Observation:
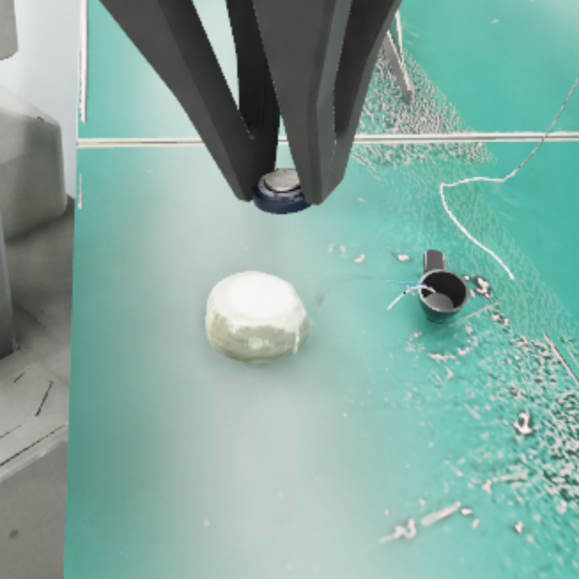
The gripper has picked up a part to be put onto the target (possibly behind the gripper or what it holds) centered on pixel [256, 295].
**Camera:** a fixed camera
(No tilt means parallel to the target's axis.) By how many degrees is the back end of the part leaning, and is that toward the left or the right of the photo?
9°, toward the left.

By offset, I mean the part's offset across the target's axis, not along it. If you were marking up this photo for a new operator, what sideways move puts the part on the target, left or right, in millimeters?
Left, 5.1 mm

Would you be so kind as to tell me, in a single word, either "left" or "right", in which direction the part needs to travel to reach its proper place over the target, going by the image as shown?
left

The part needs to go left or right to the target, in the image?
Left

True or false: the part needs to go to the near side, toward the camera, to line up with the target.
True

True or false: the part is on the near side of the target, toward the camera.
False
